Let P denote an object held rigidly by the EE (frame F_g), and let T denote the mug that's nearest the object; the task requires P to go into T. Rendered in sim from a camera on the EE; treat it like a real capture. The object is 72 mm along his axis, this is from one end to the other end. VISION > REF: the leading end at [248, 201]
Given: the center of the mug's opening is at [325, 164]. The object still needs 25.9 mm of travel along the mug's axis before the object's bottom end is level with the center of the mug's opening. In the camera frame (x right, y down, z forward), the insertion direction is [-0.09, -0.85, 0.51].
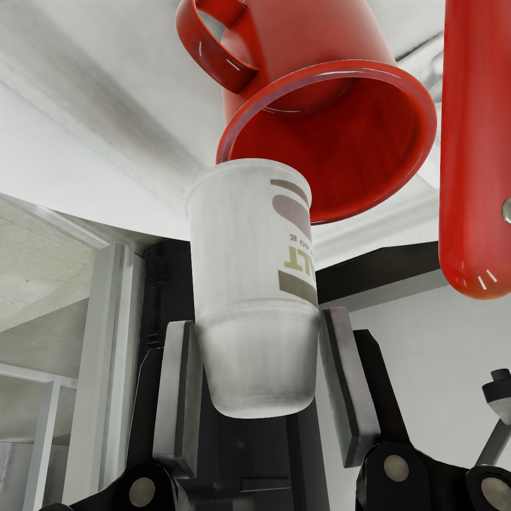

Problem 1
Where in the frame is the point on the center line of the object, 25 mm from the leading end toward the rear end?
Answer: [252, 262]
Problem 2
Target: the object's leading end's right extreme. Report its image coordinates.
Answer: [310, 190]
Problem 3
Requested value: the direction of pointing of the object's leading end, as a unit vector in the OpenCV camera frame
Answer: [-0.07, -0.87, 0.49]
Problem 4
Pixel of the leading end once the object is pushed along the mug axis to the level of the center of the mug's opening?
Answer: [242, 150]
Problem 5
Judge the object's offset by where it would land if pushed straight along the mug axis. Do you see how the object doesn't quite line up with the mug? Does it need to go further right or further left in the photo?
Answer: It needs to go further right.
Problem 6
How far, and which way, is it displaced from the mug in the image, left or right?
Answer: 32.3 mm left
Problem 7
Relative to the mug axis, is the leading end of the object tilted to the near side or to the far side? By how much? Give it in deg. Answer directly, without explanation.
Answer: Near side, 1.3°
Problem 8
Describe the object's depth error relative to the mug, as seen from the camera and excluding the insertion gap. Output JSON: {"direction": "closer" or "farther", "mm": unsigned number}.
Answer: {"direction": "closer", "mm": 17.8}
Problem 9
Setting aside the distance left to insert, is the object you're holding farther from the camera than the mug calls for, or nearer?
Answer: Nearer
